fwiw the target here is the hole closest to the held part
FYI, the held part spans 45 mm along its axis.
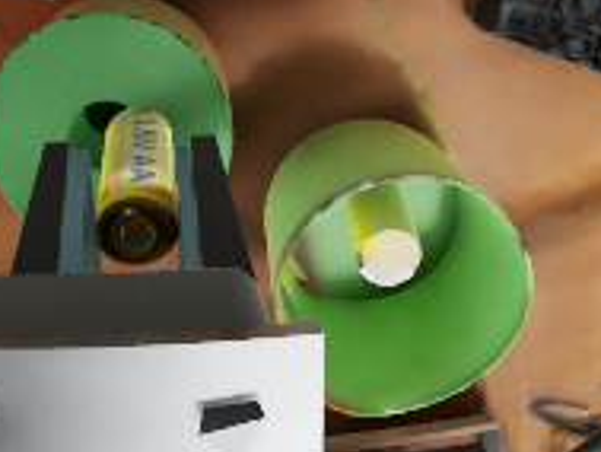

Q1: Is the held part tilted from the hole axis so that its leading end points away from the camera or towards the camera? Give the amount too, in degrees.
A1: Towards, 4.0°
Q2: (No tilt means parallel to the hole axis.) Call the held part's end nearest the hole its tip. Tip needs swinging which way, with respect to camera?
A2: Away from the camera.
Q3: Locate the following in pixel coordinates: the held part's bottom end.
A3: (138, 137)
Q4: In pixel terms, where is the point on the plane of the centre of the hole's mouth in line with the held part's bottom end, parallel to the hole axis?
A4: (140, 132)
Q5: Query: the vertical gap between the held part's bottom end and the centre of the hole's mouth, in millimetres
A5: 3.8 mm
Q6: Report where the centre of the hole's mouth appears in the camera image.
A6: (106, 138)
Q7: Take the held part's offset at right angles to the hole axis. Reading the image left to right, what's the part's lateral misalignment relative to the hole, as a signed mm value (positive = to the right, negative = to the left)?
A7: +6.7 mm
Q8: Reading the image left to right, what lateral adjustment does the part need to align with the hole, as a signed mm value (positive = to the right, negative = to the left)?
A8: -6.7 mm
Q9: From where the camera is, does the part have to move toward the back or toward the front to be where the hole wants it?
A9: back
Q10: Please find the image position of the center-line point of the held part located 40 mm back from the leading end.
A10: (137, 221)
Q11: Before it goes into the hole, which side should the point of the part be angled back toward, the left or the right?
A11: It should be angled back toward the right.
